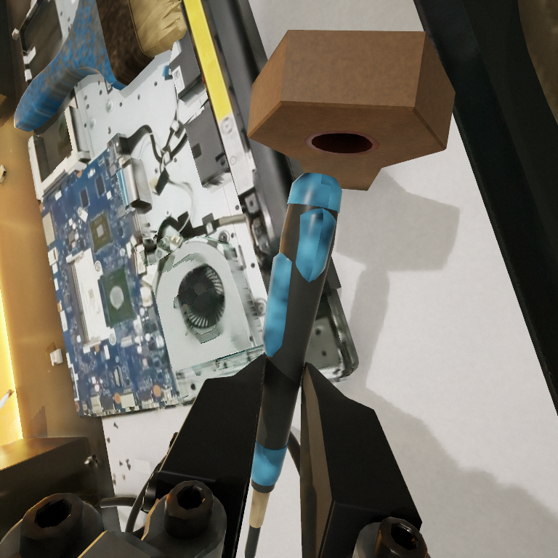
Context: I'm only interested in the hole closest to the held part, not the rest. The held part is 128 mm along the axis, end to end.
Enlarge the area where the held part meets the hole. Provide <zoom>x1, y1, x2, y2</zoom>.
<zoom>190, 90, 470, 370</zoom>
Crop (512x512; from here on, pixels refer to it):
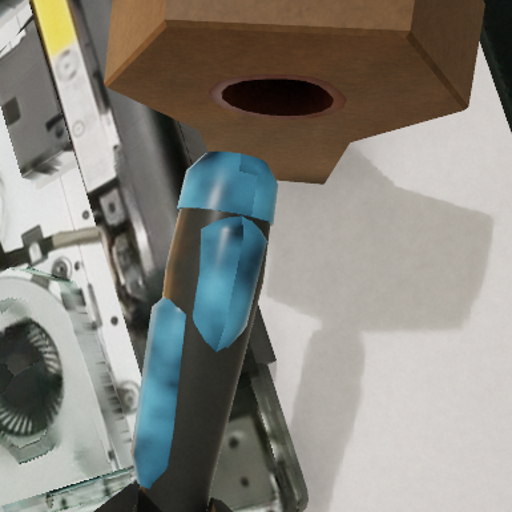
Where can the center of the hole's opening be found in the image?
(277,98)
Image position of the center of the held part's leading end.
(235,159)
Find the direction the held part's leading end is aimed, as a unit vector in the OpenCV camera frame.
[0.17, -0.98, -0.12]
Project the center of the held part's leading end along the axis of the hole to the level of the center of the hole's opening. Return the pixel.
(243,95)
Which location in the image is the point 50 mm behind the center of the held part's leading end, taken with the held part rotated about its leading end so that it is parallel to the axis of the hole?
(197,467)
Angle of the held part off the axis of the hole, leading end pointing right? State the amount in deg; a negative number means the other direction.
+4
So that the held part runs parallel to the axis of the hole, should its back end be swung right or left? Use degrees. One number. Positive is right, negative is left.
+4
